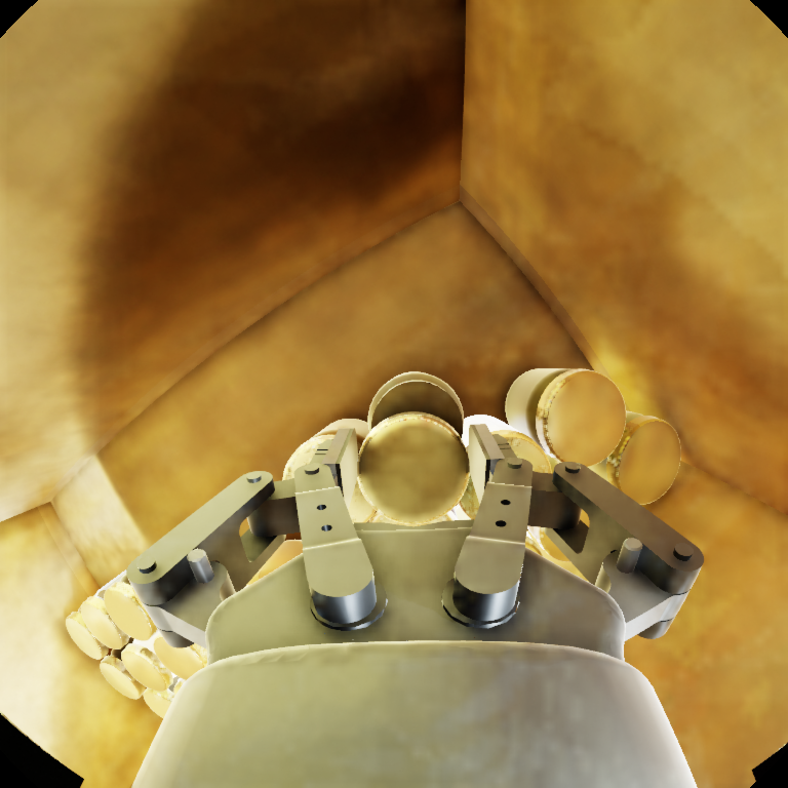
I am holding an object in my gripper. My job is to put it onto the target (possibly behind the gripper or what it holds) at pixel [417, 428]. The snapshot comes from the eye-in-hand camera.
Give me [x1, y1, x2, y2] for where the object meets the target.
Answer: [300, 340, 550, 590]
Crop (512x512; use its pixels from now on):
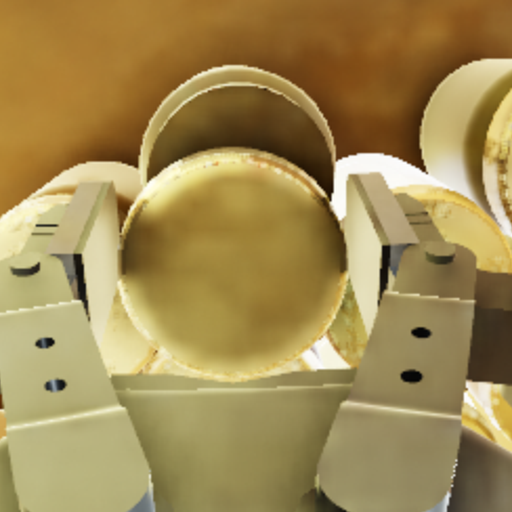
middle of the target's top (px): (240, 180)
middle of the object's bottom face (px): (232, 260)
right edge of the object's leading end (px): (345, 260)
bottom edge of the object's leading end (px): (231, 367)
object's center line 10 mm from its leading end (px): (232, 270)
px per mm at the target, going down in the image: 4.3
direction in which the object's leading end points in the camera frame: [0.05, -0.01, 1.00]
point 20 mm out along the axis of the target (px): (243, 197)

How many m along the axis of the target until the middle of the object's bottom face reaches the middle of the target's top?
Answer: Can't tell exactly when looking along the axis: probably 0.0000 to 0.0140 m. A side view would settle it.
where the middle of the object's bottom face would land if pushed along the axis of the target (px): (232, 254)

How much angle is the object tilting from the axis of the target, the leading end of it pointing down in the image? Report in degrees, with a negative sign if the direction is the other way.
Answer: 3

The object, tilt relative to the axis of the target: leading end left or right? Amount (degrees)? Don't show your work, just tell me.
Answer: 1 degree right

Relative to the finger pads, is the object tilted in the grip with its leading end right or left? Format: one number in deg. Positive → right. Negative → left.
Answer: 0

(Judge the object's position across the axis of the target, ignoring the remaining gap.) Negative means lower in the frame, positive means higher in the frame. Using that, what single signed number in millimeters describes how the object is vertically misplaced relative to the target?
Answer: -17.3 mm

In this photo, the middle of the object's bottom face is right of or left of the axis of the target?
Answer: left
